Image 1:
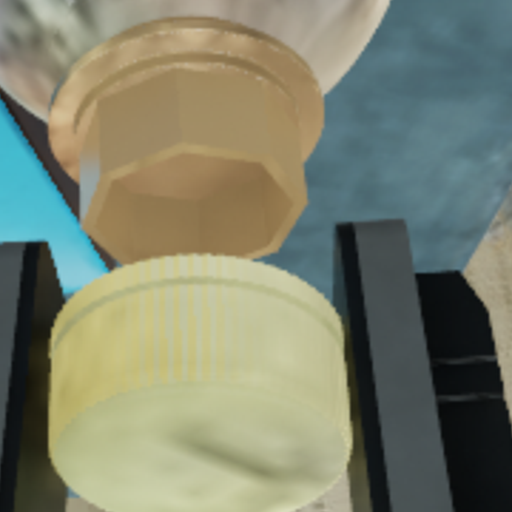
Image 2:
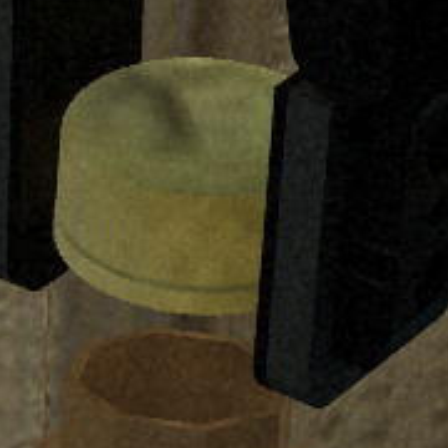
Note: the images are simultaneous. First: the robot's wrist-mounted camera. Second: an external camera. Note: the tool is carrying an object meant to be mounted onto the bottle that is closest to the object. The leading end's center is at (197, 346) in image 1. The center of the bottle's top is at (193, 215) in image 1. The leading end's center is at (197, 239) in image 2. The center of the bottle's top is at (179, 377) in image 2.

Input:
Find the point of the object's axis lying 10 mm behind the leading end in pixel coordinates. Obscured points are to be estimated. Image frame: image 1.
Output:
(197, 428)

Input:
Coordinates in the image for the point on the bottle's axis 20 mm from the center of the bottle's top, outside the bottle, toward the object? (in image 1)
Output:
(205, 375)

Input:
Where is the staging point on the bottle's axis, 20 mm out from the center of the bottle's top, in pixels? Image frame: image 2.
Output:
(192, 206)

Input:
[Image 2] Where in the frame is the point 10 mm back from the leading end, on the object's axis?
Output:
(203, 157)

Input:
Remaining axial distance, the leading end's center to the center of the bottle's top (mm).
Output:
16.3 mm

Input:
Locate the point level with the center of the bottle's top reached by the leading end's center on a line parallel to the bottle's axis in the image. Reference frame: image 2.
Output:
(186, 377)

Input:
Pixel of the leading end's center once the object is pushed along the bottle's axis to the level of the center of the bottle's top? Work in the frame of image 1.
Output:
(188, 218)

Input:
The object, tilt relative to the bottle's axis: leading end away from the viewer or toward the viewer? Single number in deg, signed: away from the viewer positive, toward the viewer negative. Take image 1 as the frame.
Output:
+6

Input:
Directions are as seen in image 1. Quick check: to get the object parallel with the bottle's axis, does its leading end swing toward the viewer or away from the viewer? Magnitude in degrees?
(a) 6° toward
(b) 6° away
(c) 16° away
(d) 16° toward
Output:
a

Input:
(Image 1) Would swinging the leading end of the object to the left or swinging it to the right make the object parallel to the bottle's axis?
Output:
left

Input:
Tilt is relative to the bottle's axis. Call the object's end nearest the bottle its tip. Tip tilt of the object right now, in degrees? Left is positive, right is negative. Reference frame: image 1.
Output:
-3°

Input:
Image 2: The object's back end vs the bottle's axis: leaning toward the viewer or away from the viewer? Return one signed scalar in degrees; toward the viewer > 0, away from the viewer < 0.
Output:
+7

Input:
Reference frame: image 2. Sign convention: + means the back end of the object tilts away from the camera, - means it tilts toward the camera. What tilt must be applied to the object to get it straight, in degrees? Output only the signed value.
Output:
+7
